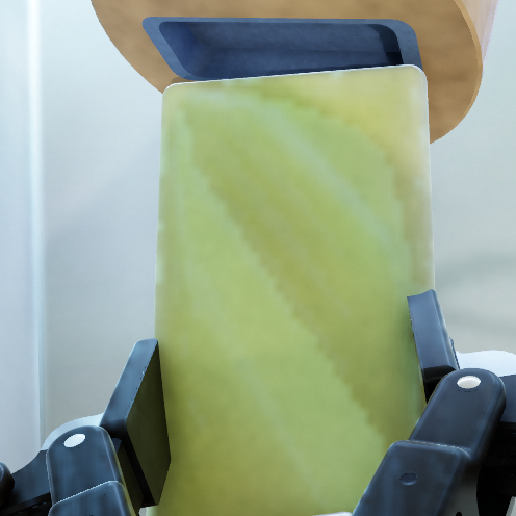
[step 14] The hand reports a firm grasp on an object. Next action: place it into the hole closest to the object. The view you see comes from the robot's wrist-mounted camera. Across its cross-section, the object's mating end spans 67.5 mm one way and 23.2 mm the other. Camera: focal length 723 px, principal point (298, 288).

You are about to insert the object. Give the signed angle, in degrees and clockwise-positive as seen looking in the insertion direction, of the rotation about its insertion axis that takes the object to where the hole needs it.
-9°
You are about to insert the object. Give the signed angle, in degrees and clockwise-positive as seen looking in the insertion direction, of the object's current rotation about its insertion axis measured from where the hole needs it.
+9°
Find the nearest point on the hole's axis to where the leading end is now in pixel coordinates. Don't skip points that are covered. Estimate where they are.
(268, 88)
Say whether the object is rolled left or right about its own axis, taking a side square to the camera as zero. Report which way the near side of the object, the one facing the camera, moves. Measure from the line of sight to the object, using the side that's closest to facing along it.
Left
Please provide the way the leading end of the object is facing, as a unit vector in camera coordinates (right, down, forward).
[0.00, -0.98, 0.20]
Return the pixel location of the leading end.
(295, 88)
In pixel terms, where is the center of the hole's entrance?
(279, 53)
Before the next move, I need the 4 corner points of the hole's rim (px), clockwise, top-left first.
(153, 21), (393, 24), (408, 86), (189, 76)
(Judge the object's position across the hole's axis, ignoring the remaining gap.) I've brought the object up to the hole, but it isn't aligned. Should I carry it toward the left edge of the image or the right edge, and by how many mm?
The left edge, 6.9 mm
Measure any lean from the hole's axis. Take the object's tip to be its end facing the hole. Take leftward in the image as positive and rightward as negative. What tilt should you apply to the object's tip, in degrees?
-17°
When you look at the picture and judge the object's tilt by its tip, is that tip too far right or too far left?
The tip is too far left.
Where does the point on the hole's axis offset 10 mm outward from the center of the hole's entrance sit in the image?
(269, 83)
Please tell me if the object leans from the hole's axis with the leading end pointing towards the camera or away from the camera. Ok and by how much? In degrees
Towards, 4 degrees
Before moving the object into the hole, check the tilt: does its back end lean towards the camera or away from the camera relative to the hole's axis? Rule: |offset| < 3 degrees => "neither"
Away
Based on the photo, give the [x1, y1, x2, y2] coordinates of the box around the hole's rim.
[153, 21, 408, 86]
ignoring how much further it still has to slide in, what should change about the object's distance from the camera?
make it farther
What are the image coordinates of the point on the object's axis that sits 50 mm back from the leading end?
(296, 274)
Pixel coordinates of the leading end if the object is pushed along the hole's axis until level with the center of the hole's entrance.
(307, 53)
